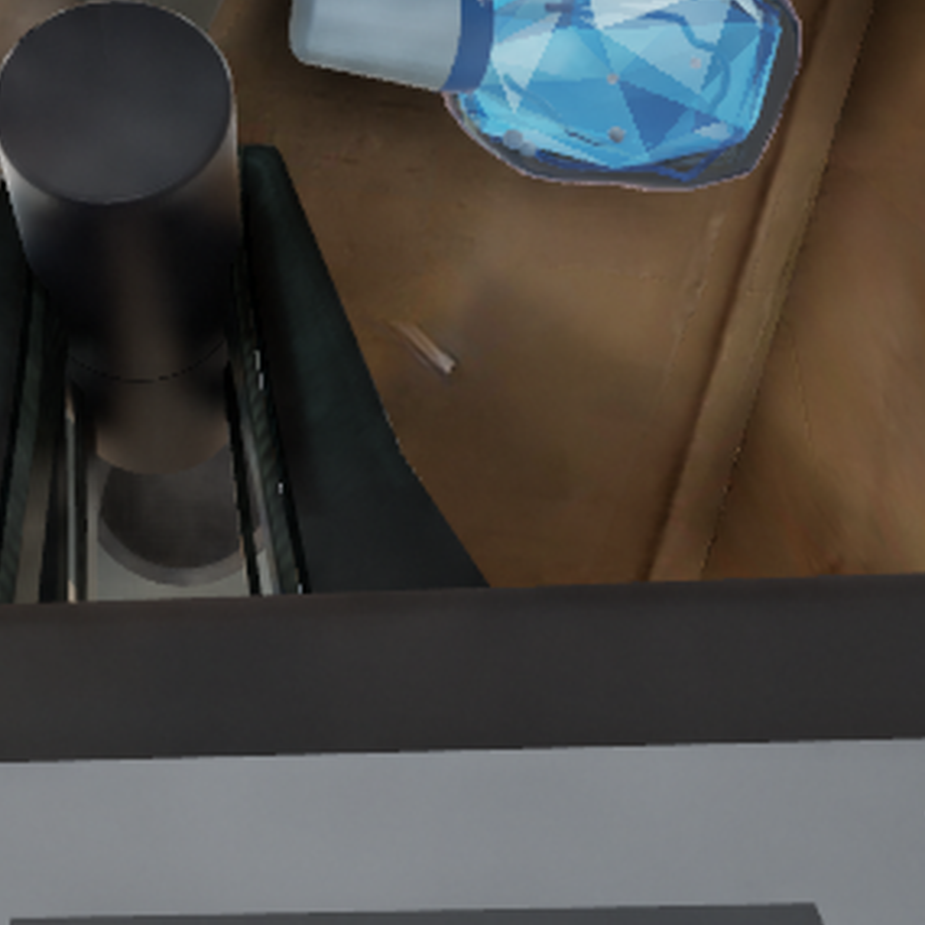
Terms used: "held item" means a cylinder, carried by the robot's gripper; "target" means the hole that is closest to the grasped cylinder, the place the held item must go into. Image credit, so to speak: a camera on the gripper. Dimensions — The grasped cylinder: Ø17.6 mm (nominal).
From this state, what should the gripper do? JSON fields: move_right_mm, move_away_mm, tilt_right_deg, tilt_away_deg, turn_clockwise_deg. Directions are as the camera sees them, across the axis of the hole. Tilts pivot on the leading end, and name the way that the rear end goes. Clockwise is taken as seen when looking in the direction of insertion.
{"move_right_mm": 1.3, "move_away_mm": -1.9, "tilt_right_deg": 0, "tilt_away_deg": 1, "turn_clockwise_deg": 0}
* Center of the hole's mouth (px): (181, 473)
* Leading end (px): (155, 383)
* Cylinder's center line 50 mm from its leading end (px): (111, 100)
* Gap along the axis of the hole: 18.2 mm
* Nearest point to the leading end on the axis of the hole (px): (171, 401)
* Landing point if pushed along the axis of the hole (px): (166, 456)
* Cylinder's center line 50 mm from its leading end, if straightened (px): (113, 94)
